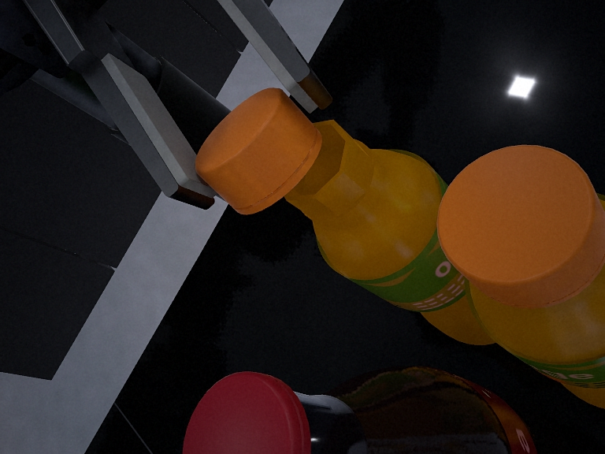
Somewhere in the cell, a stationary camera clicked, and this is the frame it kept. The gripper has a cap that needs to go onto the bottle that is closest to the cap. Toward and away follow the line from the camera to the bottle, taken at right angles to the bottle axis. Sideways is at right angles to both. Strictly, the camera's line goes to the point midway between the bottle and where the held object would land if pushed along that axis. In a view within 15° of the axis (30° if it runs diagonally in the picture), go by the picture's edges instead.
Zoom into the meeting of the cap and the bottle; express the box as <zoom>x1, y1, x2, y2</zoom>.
<zoom>200, 60, 410, 270</zoom>
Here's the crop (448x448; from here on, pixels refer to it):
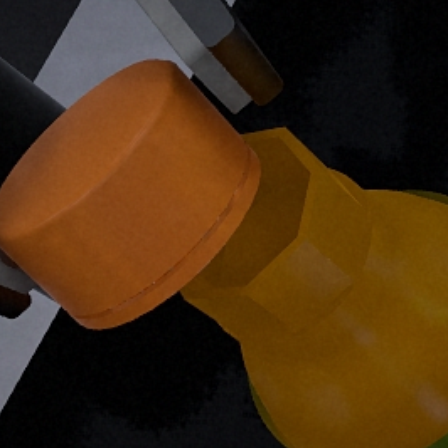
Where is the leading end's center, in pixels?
[166, 237]
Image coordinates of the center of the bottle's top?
[234, 213]
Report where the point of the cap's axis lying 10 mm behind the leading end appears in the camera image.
[116, 186]
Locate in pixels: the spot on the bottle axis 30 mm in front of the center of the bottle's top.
[88, 94]
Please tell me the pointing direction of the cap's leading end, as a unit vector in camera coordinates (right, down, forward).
[0.62, 0.62, 0.48]
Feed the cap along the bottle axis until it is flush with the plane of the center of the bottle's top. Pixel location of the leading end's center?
[190, 255]
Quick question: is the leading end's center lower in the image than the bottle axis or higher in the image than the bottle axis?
lower
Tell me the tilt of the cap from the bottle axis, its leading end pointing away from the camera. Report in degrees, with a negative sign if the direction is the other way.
-19
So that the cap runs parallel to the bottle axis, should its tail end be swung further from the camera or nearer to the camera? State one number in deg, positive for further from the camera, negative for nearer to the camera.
-19
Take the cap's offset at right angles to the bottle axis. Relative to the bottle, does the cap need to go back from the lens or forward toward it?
Forward toward the lens, 1.8 mm.
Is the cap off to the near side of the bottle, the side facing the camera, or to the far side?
far
